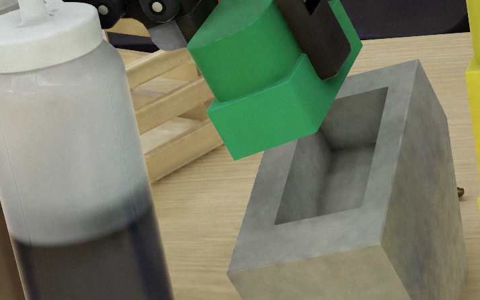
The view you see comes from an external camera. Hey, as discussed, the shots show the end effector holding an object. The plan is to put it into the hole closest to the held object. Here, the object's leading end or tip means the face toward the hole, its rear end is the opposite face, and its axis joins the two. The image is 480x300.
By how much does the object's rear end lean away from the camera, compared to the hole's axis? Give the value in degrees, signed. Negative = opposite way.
+13
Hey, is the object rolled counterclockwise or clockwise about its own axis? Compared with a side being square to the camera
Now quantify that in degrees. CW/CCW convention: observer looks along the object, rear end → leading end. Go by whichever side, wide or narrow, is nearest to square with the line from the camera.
27° clockwise
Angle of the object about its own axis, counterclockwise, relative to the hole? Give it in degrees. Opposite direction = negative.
0
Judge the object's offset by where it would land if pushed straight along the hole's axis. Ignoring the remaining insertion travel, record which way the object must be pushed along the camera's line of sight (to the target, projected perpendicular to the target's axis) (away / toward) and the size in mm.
Away, 15.0 mm
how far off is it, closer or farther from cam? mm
closer, 15.0 mm
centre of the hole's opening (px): [332, 153]
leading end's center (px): [300, 100]
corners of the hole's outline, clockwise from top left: [307, 106], [388, 86], [361, 207], [273, 225]
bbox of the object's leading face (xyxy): [233, 44, 363, 161]
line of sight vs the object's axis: 72°
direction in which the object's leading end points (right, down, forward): [0.47, 0.82, 0.32]
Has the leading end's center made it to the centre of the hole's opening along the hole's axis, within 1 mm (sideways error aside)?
no
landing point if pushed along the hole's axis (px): [342, 176]
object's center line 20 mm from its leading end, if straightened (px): [275, 54]
